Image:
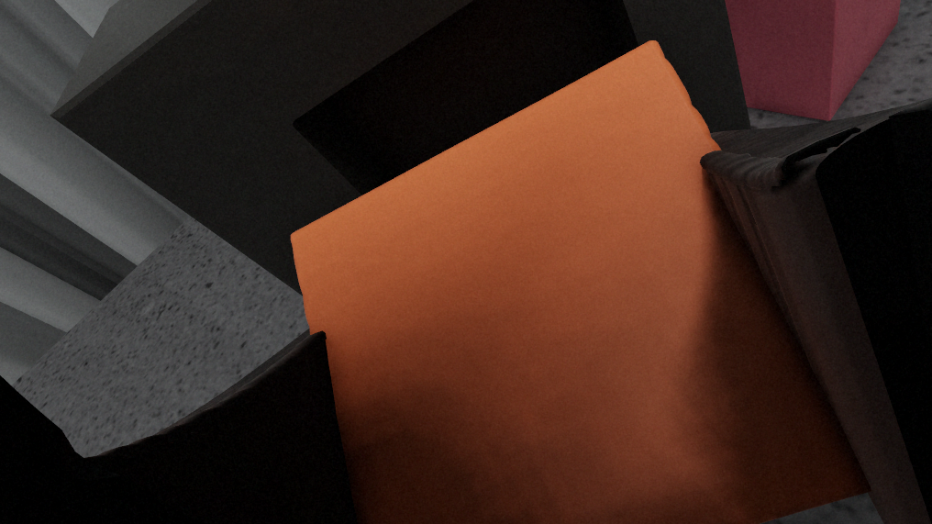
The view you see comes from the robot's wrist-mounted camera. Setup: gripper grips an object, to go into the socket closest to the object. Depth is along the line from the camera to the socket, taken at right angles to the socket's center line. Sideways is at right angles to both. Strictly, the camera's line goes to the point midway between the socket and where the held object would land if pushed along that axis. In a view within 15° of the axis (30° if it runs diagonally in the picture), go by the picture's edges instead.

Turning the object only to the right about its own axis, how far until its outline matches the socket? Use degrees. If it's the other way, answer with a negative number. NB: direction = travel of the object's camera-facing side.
-1
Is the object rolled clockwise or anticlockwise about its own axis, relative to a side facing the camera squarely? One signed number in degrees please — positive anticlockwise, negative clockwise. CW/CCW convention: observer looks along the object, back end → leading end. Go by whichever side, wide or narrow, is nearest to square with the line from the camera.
10
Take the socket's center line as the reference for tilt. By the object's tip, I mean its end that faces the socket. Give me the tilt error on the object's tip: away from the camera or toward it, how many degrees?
Toward the camera, 20°
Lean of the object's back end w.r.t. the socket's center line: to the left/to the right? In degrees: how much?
0°
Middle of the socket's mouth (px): (506, 146)
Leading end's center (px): (516, 212)
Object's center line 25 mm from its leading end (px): (562, 330)
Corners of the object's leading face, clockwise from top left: (285, 233), (655, 33), (682, 196), (443, 305)
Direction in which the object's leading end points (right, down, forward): [-0.29, -0.87, 0.38]
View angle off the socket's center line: 38°
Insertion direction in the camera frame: [-0.19, -0.72, 0.67]
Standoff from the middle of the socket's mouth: 20.8 mm
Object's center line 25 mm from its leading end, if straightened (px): (553, 311)
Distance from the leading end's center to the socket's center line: 3.1 mm
